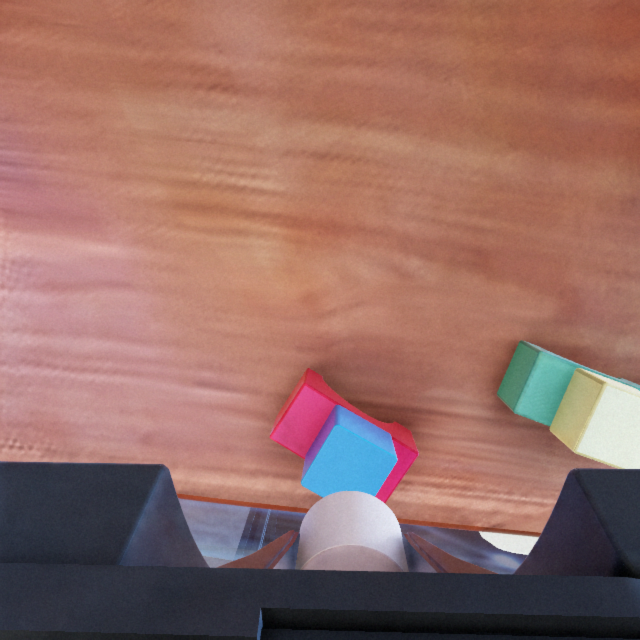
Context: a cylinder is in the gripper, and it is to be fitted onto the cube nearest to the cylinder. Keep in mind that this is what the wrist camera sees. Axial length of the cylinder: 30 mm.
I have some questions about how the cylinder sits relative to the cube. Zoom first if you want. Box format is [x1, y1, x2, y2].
[130, 270, 500, 640]
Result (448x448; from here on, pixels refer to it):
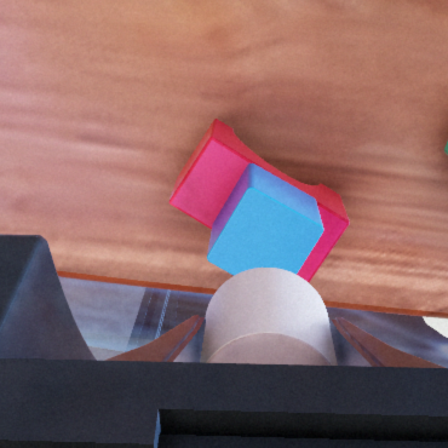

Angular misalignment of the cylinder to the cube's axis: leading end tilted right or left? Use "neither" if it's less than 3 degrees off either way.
neither

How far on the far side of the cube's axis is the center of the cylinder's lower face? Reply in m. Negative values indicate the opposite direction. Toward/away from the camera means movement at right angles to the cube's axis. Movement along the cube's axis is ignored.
-0.0091

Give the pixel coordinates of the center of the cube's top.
(264,244)

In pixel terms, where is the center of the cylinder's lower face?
(266,325)

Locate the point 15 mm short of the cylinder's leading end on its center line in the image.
(267,361)

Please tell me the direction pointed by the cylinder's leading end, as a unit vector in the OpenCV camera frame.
[0.04, -0.13, 0.99]

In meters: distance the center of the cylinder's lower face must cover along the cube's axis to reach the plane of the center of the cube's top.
0.0697 m

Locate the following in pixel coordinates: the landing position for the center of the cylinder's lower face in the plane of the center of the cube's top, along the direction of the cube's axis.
(262,217)
